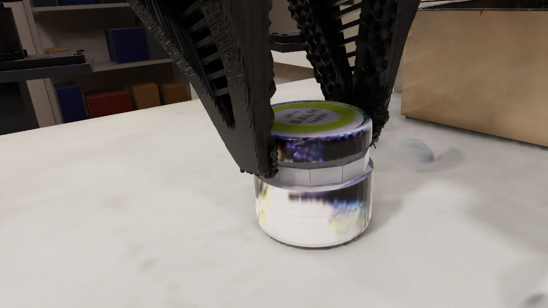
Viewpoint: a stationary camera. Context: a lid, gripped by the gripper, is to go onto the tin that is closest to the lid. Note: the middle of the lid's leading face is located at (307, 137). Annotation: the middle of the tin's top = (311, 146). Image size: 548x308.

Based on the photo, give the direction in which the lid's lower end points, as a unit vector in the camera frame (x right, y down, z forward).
[0.05, 0.92, 0.38]

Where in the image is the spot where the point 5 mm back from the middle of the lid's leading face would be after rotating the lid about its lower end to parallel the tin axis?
(306, 122)

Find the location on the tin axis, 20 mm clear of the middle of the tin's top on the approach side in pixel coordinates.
(310, 83)

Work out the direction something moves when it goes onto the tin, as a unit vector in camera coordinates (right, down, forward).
[0.06, 0.93, 0.37]

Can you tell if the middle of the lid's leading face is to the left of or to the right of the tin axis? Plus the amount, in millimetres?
1.4 mm left

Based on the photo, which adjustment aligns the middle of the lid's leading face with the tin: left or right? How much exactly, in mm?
1.4 mm right

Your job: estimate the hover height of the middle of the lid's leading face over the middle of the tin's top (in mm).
2.5

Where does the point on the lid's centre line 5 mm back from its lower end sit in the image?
(307, 122)

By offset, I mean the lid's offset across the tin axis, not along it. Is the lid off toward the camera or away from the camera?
away from the camera

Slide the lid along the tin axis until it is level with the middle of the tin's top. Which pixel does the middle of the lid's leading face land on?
(307, 144)
